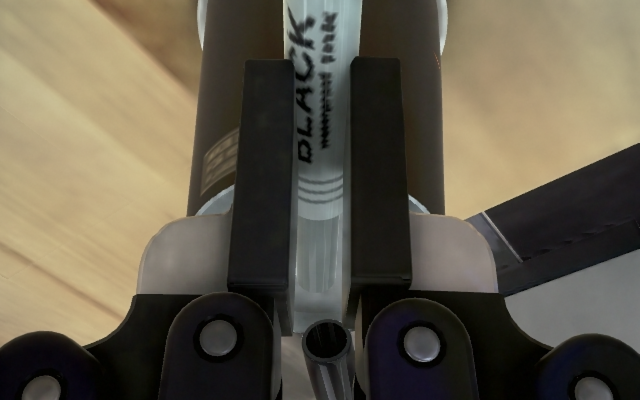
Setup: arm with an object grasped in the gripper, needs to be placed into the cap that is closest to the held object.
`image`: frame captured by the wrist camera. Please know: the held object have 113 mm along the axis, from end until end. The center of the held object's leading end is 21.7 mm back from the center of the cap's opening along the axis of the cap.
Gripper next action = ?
Swing the object's back end 7.6° left and 4.9° to the far side, pivoting on its leading end. Shift the object 0.8 mm left and 2.8 mm to the near side. Then slide it straight in.
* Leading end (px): (315, 276)
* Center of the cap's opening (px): (326, 339)
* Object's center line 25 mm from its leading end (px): (317, 202)
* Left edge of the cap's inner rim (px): (305, 344)
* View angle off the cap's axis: 33.4°
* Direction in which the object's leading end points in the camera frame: [-0.02, 0.68, 0.74]
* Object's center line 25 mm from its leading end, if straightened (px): (299, 197)
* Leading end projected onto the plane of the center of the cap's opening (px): (327, 329)
